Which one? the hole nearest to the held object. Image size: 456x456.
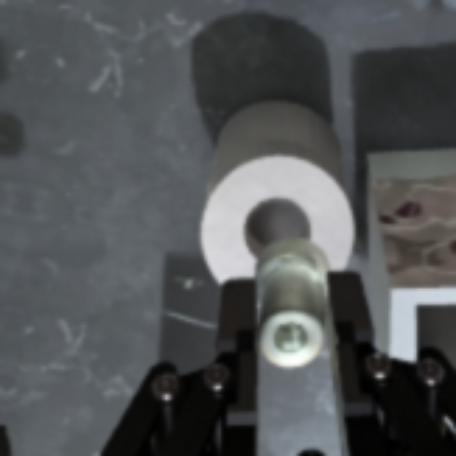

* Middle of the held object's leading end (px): (292, 270)
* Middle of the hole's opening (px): (277, 232)
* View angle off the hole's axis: 20°
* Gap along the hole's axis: 36.2 mm
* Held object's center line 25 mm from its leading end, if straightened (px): (300, 316)
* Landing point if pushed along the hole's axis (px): (284, 222)

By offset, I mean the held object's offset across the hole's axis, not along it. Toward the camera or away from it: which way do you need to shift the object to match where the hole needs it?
Away

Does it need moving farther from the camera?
Yes.

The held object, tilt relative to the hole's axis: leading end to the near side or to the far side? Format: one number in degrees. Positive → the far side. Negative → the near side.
-13

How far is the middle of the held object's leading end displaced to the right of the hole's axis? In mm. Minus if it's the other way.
2.6
